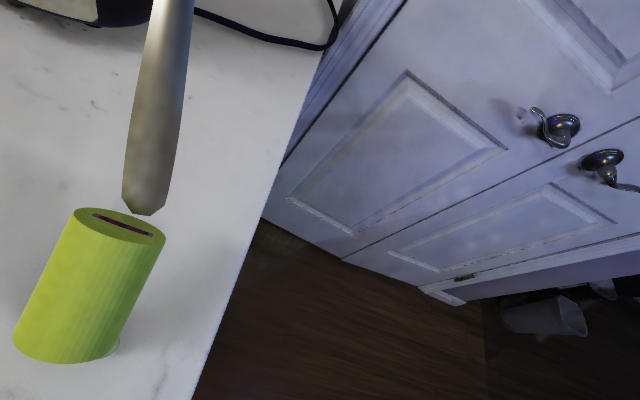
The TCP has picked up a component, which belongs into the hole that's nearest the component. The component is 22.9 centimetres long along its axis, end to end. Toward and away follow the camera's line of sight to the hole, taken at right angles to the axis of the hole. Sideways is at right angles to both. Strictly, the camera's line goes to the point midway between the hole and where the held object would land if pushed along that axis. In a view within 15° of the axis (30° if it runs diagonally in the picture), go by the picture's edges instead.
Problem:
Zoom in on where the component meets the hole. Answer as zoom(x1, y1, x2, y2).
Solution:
zoom(40, 70, 270, 300)
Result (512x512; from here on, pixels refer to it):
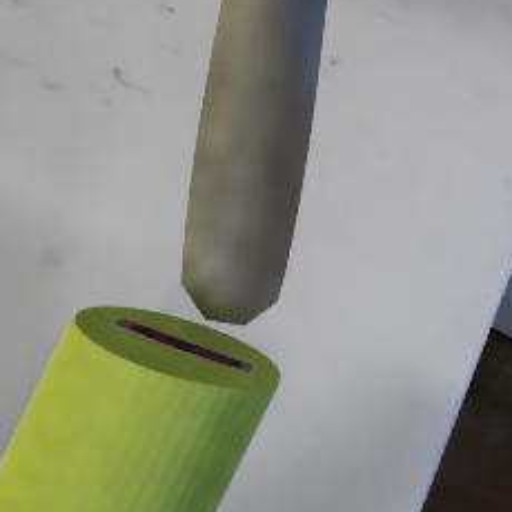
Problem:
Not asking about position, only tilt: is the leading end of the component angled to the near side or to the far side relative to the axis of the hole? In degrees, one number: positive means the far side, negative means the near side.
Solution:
7
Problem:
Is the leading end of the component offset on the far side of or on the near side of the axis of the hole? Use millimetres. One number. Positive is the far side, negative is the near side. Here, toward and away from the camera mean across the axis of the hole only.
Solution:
0.1
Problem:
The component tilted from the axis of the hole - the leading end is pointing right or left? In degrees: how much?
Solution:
right, 15°
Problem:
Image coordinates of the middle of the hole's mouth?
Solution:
(185, 346)
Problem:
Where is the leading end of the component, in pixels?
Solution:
(226, 321)
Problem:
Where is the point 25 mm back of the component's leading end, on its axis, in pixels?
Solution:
(246, 191)
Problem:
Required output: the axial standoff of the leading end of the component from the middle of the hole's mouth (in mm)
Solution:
6.7 mm
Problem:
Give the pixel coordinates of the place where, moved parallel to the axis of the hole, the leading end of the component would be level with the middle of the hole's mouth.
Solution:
(210, 354)
